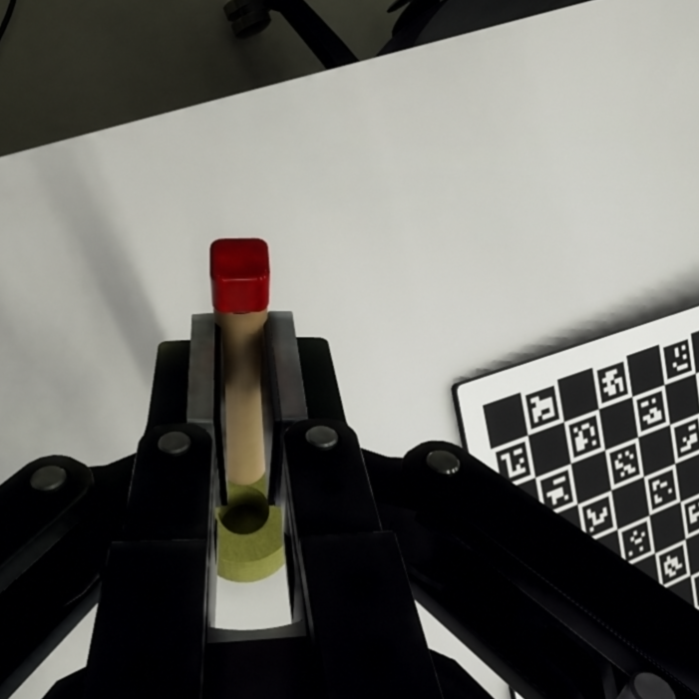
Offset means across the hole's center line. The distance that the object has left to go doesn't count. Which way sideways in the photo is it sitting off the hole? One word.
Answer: right
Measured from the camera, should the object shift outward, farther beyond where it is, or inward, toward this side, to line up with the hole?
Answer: Inward
